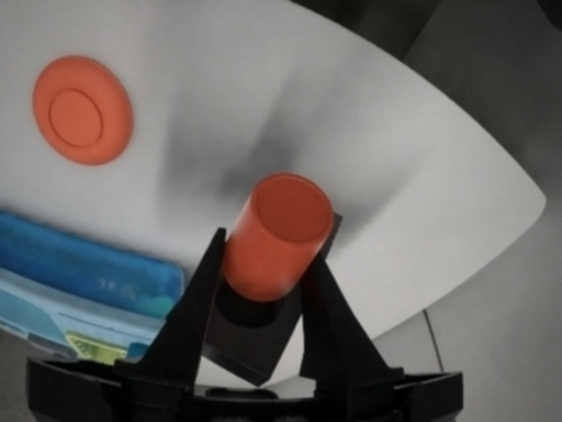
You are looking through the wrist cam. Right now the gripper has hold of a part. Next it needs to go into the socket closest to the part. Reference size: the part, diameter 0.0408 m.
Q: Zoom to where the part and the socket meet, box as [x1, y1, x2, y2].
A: [100, 70, 380, 350]
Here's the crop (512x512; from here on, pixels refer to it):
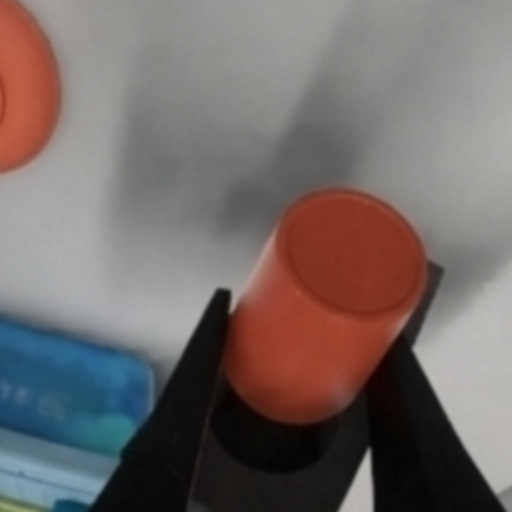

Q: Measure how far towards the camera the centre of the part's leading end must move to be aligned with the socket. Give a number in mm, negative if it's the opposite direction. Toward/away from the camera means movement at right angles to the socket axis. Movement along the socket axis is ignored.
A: 4.8

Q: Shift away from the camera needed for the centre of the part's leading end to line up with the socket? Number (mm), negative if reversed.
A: -4.8

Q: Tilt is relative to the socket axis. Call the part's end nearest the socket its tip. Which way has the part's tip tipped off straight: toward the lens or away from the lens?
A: Away from the lens, by 11°.

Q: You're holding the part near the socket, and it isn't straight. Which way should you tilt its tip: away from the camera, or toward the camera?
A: toward

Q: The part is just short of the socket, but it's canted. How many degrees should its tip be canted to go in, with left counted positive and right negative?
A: -4°

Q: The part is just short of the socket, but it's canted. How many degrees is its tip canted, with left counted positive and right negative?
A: +4°

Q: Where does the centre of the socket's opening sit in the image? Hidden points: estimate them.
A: [273, 411]

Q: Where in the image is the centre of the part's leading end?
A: [295, 352]

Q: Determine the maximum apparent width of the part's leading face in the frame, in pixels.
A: 147 px

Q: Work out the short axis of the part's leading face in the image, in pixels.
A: 132 px

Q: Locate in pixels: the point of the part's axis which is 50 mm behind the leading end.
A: [350, 258]

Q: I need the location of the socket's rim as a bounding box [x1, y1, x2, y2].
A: [207, 355, 337, 473]

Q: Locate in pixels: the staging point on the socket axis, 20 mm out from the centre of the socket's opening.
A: [286, 379]

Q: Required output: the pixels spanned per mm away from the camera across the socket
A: 2.8

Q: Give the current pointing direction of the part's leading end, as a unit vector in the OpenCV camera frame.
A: [-0.27, 0.52, 0.81]

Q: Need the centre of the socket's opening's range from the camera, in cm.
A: 16.3 cm

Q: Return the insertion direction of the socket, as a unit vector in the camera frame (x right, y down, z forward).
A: [-0.26, 0.68, 0.68]

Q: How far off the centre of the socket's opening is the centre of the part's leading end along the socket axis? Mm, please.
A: 27.1 mm

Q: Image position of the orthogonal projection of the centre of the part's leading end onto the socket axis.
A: [291, 366]

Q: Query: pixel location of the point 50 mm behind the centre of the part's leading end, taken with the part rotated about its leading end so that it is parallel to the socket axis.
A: [347, 219]

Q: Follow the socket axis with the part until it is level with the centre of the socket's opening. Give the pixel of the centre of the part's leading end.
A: [277, 398]
